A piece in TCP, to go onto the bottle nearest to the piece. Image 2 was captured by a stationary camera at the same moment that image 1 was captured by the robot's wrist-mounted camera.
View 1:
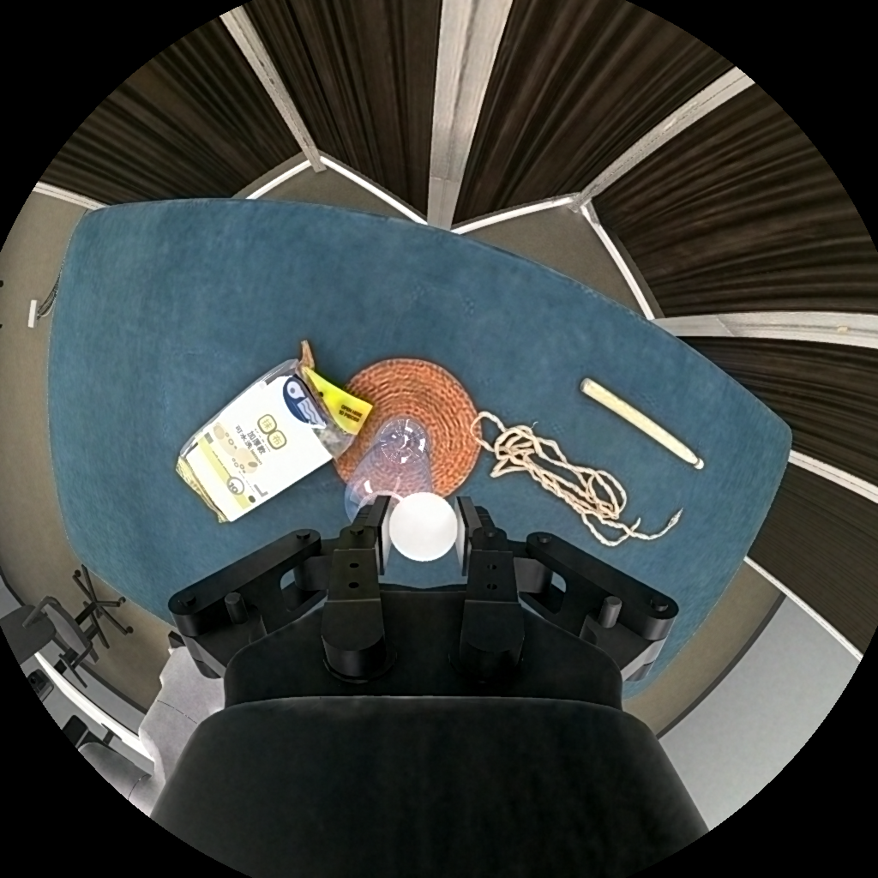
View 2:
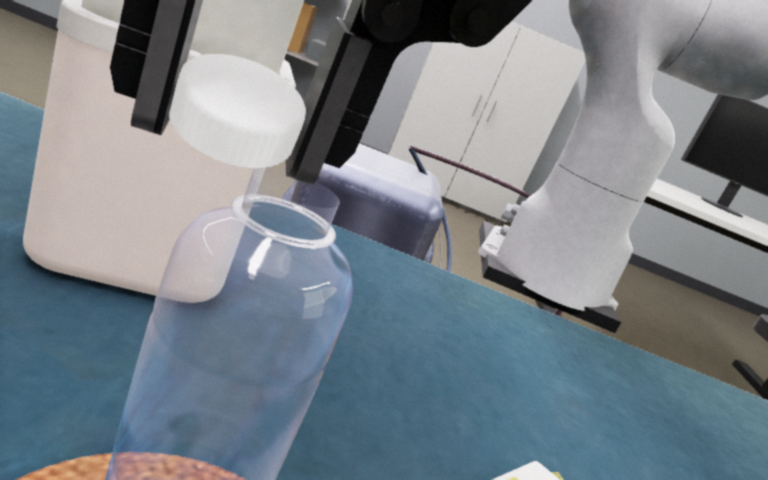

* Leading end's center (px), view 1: (423, 524)
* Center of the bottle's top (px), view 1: (384, 516)
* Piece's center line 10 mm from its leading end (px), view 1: (423, 528)
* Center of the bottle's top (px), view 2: (285, 217)
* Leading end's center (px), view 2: (233, 125)
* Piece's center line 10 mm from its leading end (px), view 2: (244, 93)
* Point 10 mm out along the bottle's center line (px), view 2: (297, 186)
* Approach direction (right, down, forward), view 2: [-0.37, 0.87, 0.32]
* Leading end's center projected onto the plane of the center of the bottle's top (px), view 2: (208, 206)
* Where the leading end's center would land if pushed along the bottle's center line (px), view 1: (423, 504)
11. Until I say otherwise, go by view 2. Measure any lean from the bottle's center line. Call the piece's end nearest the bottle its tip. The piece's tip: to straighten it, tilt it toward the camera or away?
Toward, by 21°.
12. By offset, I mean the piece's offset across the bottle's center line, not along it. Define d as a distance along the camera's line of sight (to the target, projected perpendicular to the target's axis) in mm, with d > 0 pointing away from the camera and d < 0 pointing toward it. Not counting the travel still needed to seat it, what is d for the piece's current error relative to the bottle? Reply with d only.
-9.9
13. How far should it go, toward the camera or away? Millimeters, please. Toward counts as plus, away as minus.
-9.9 mm
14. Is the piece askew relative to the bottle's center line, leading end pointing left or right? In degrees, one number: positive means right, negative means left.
-2
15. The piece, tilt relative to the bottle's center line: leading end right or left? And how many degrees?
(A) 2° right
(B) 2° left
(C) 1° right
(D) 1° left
B
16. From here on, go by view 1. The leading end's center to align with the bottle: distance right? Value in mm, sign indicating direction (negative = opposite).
-20.1
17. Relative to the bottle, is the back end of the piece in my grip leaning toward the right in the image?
No
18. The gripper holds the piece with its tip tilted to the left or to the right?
The tip is tilted to the right.
